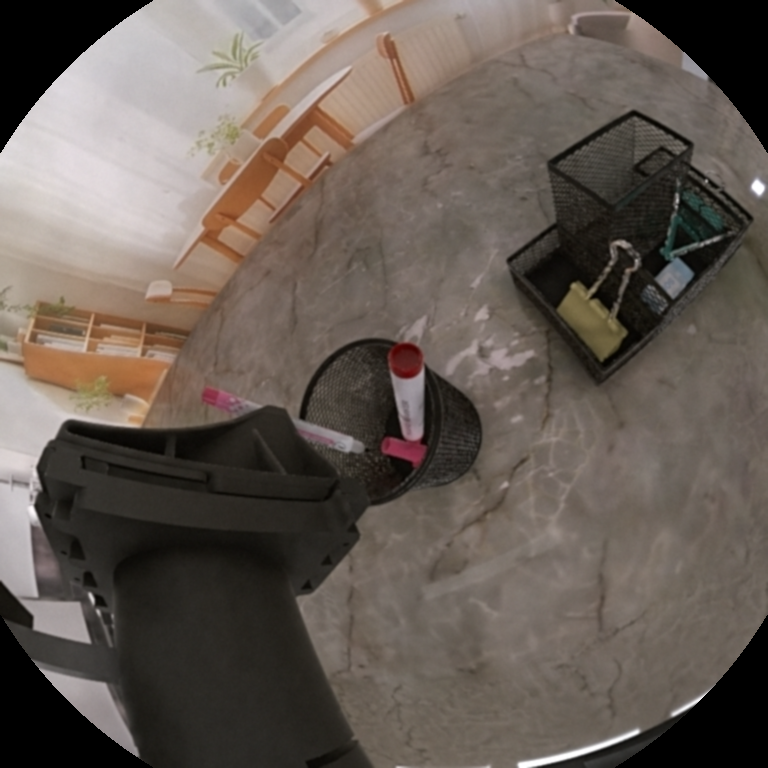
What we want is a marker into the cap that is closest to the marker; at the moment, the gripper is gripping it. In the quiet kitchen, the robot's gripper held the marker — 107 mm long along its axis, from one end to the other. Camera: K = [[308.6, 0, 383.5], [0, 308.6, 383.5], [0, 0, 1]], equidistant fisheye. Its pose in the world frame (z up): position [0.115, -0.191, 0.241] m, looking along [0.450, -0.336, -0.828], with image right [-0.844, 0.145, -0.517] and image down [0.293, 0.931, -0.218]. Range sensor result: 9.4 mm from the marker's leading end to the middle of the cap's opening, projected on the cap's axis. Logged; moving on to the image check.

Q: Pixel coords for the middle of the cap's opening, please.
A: (385, 444)
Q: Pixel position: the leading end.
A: (370, 451)
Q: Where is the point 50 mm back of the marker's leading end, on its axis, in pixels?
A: (296, 427)
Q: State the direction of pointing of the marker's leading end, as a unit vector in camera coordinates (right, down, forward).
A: [0.84, 0.35, 0.41]
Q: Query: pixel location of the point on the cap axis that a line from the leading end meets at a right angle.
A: (373, 441)
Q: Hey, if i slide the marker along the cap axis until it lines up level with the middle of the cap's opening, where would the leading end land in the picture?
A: (383, 454)
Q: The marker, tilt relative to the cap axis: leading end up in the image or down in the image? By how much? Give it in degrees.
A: down, 1.2°
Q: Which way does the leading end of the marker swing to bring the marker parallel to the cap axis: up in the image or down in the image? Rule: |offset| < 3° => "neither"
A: neither
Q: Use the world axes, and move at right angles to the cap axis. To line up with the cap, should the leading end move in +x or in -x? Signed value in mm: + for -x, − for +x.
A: +2.8
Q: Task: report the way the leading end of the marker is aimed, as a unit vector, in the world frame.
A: [-0.42, 0.31, -0.85]
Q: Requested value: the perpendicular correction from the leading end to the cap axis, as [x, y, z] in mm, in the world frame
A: [-2.8, -5.9, -0.6]
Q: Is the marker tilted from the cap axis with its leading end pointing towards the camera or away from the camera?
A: towards
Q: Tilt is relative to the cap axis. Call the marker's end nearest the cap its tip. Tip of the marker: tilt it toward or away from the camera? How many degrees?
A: Away, 1.6°
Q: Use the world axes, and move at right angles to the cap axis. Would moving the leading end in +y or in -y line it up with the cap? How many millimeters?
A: -y, 5.9 mm
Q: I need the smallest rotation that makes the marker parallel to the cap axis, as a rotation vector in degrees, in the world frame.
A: [-2, -1, 0]
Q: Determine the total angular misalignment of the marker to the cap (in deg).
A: 2.0°
